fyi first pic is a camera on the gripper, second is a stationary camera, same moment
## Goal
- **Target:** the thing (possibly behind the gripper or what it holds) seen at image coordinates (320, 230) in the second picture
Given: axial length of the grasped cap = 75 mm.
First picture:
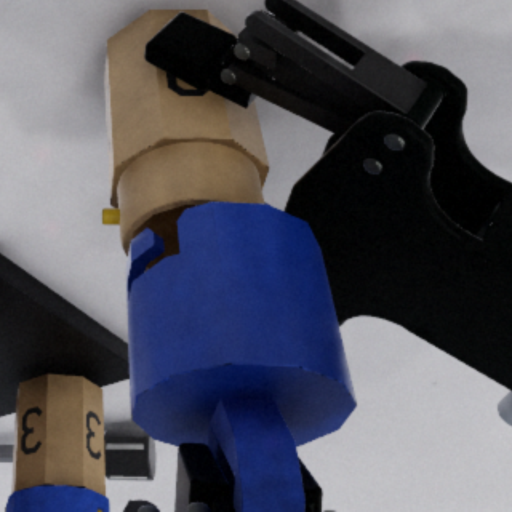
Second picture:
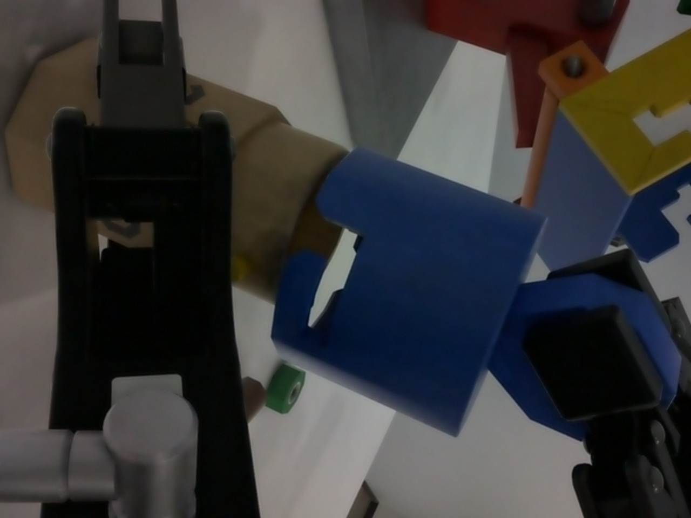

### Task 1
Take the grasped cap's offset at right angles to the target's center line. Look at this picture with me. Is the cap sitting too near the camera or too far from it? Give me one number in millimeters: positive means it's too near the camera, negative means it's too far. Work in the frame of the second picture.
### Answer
+4.9 mm

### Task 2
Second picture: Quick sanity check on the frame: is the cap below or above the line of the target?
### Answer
Below

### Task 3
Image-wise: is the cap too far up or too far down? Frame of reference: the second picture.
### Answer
Too far down
